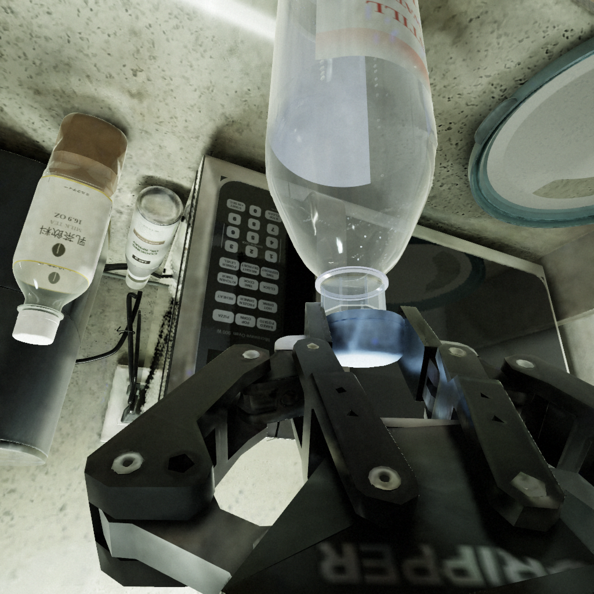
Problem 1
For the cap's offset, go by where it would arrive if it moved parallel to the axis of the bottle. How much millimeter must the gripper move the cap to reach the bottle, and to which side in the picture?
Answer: 3.3 mm to the left
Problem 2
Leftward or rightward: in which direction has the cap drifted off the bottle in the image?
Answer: Rightward
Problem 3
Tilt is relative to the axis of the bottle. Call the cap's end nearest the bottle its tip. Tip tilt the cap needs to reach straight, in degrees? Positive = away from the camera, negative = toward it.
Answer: +3.5°
